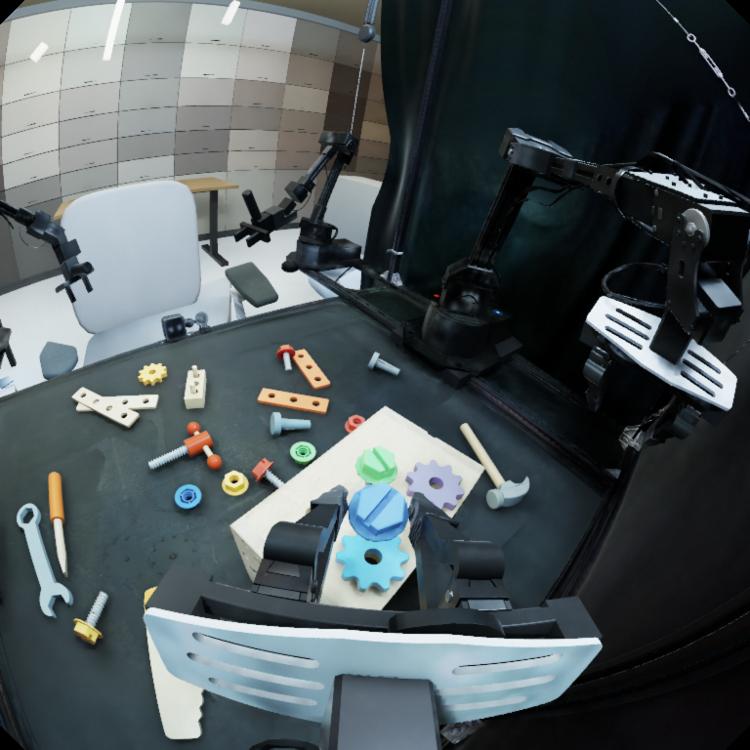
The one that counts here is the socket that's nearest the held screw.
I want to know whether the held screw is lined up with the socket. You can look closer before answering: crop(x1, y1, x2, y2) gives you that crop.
crop(300, 470, 410, 580)
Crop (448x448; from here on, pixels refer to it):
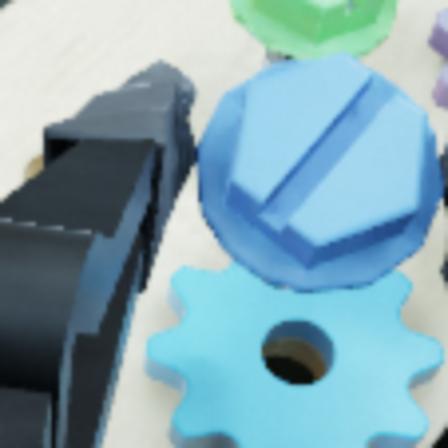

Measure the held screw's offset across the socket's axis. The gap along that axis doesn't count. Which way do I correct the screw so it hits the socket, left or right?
right

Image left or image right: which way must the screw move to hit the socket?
Image right

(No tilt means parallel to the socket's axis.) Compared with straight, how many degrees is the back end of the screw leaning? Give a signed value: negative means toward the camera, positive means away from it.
-13.0°

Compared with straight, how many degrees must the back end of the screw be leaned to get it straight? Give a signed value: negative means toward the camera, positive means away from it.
+13.0°

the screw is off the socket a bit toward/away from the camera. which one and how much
away, 1.9 mm

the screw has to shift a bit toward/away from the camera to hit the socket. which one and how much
toward, 1.9 mm

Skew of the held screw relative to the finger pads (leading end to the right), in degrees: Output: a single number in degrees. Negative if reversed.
-0.2
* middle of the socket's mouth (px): (298, 352)
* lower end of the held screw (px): (284, 259)
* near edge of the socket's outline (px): (287, 382)
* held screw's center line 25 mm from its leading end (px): (303, 219)
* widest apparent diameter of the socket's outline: 74 px
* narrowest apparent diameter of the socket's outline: 64 px
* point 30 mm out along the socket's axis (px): (327, 281)
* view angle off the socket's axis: 25.2 deg
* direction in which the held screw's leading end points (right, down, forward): [-0.12, 0.64, 0.76]
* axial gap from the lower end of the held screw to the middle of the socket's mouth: 28.7 mm
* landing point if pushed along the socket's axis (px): (260, 328)
